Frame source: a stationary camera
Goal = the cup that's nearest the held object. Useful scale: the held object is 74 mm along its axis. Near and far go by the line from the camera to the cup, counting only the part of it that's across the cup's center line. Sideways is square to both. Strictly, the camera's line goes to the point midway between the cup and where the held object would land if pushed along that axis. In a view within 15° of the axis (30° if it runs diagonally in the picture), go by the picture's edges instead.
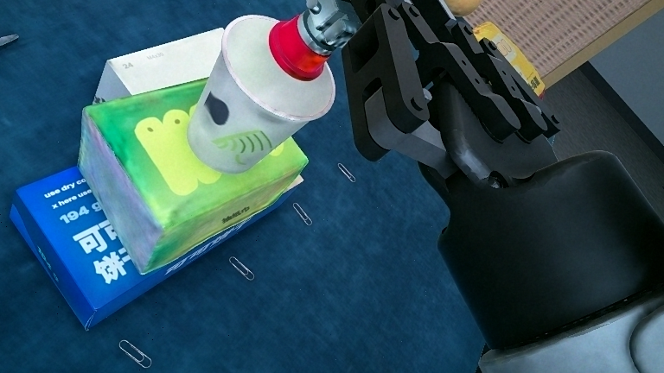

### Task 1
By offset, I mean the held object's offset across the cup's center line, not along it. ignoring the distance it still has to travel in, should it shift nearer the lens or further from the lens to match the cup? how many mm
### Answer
nearer the lens, 5.3 mm
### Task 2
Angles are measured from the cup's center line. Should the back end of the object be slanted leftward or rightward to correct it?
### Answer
It should be slanted leftward.
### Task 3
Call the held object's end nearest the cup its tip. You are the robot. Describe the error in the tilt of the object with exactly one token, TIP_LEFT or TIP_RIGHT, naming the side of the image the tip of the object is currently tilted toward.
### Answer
TIP_LEFT
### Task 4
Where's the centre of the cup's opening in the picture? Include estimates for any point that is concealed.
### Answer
(282,65)
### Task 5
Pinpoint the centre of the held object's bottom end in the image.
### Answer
(293,54)
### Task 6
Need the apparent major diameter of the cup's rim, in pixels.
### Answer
122 px
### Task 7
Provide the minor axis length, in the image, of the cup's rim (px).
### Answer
76 px
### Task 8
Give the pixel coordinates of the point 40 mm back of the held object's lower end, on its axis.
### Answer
(340,13)
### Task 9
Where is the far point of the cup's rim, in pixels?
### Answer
(303,37)
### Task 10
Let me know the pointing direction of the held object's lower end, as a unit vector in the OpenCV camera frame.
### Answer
[-0.66, 0.36, 0.67]
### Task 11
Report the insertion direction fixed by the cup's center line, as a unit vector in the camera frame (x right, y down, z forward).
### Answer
[-0.54, 0.45, 0.71]
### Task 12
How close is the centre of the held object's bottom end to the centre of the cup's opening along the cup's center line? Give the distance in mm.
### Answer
7.4 mm
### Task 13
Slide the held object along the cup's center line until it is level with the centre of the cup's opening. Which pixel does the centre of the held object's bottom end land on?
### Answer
(287,62)
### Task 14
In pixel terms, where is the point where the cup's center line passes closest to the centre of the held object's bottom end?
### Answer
(288,57)
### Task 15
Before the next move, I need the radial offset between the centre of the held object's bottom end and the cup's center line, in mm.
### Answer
5.4 mm
